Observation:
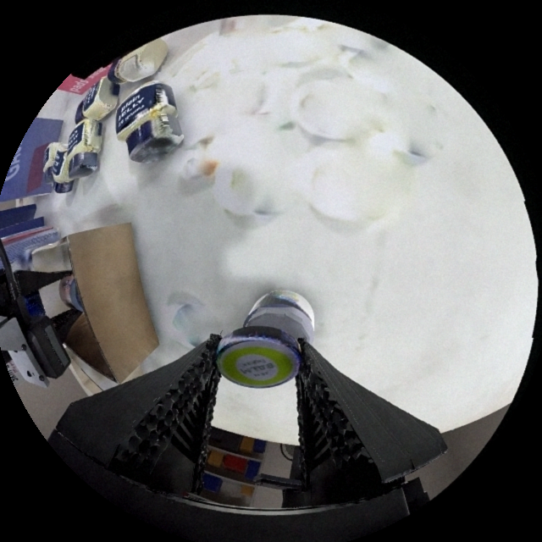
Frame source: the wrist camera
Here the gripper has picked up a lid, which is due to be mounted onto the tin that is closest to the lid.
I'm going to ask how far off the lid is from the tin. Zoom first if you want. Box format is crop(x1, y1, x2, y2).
crop(210, 270, 350, 410)
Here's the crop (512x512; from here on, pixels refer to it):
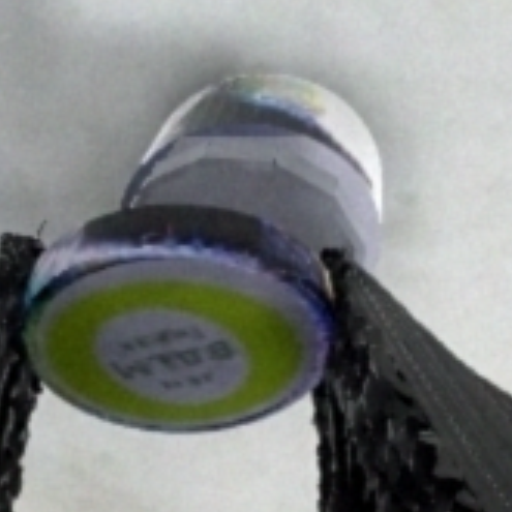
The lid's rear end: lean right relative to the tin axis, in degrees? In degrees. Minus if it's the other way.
12
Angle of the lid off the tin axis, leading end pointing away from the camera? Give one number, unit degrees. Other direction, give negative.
-4
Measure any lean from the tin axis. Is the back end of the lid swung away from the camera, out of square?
Yes
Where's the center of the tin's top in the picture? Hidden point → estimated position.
[239, 264]
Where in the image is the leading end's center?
[177, 317]
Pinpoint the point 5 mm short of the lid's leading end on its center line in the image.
[175, 346]
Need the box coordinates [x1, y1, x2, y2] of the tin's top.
[120, 157, 366, 352]
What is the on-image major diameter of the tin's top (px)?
246 px
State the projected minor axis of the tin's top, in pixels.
188 px
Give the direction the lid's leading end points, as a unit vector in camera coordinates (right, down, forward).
[0.00, -0.42, 0.91]
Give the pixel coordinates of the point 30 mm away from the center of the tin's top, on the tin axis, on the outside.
[191, 426]
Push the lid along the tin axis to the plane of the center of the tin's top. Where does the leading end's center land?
[195, 270]
